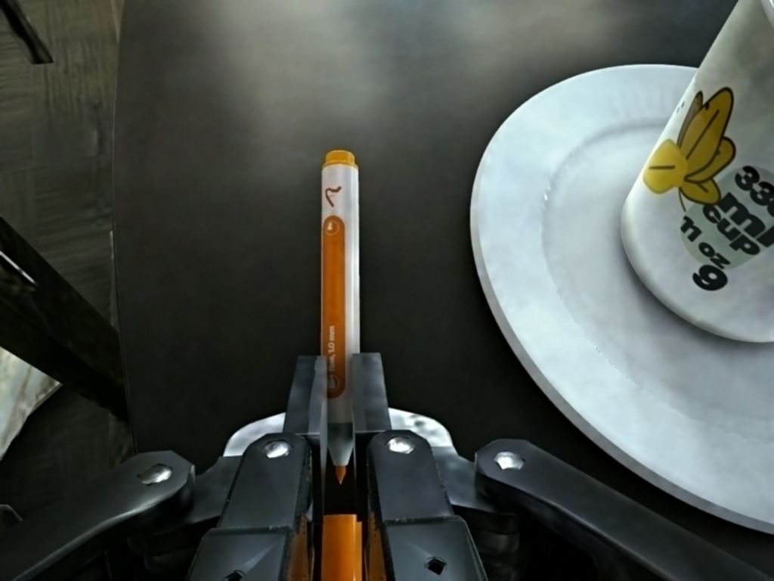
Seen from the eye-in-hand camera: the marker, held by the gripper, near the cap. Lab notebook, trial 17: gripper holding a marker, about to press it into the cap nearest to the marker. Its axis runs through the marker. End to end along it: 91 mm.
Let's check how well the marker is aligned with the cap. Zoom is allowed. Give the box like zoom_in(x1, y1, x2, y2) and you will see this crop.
zoom_in(270, 340, 460, 530)
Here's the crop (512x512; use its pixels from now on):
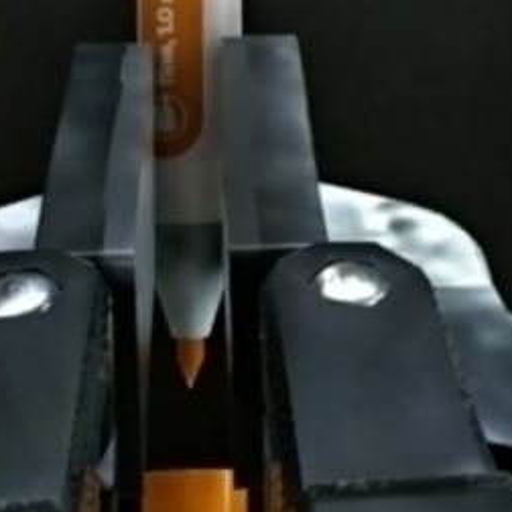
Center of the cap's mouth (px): [194, 473]
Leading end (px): [190, 389]
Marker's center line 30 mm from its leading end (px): [189, 76]
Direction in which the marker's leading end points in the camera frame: [0.02, 0.99, -0.16]
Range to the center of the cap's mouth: 14.7 cm
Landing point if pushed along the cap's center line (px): [189, 467]
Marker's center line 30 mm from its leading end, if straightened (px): [194, 91]
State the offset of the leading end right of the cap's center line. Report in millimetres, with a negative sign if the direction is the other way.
-0.5
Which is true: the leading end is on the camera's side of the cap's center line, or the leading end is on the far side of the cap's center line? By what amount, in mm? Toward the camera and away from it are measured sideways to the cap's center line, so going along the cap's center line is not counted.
Can't tell exactly from this view: probably between 14.0 mm to the camera's side and 2.0 mm to the camera's side. I'd look again from closer, or from another side.
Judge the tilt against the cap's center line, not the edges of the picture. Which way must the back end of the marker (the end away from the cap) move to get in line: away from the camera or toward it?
Away from the camera
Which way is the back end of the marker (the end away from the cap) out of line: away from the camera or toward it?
Toward it
